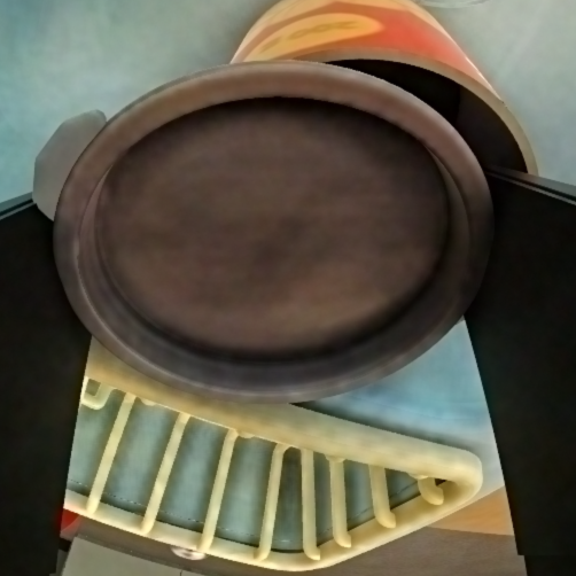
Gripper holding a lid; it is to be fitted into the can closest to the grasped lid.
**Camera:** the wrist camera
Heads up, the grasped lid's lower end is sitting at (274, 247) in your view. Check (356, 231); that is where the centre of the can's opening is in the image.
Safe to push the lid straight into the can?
No. Swing the lid's rear end 8 degrees left, pivoting on its leading end. Move the lid 13.1 mm right. Then slide it straight in.
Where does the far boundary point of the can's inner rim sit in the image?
(342, 344)
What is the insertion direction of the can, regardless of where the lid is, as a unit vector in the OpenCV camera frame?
[0.13, -0.54, 0.83]
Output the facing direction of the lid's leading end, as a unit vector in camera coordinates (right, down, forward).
[-0.02, -0.54, 0.84]
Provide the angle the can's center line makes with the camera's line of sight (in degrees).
39
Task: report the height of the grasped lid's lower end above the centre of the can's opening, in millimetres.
4.4
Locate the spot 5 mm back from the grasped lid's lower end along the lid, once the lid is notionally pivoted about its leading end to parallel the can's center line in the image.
(270, 268)
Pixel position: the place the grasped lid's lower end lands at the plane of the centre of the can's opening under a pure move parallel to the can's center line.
(276, 229)
